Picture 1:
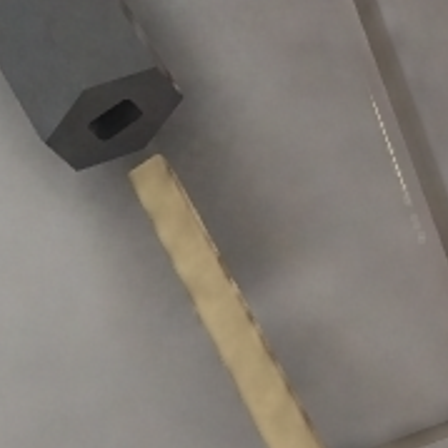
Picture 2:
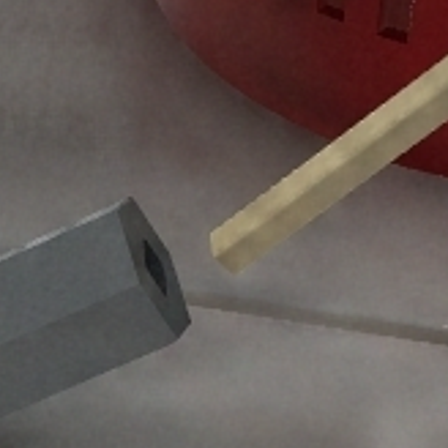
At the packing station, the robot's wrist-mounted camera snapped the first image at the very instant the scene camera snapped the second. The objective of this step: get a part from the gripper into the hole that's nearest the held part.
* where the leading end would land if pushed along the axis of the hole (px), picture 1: (122, 126)

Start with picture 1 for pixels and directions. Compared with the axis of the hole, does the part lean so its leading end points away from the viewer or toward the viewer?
away

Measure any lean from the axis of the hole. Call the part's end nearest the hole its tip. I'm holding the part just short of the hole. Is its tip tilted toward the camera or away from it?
Away from the camera.
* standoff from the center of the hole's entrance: 7 mm
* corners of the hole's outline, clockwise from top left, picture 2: (142, 234), (164, 267), (167, 300), (145, 267)
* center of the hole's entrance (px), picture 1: (115, 120)
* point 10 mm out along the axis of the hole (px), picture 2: (242, 229)

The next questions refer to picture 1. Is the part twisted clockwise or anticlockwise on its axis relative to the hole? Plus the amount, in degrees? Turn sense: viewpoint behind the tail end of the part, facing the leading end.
0°

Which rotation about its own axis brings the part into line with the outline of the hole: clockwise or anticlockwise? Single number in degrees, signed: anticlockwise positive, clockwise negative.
0
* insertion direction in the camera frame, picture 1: [-0.49, -0.76, 0.43]
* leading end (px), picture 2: (223, 254)
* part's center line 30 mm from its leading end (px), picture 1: (251, 362)
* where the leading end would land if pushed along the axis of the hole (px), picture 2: (163, 280)
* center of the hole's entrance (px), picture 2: (155, 267)
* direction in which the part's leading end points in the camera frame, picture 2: [-0.76, 0.56, 0.32]
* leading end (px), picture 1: (150, 173)
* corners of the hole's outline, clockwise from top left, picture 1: (85, 125), (127, 96), (144, 114), (103, 143)
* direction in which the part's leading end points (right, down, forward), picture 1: [-0.40, -0.65, 0.65]
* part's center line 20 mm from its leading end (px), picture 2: (373, 143)

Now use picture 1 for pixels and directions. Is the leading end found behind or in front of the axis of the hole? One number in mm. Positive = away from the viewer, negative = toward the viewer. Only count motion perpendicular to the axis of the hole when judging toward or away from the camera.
2
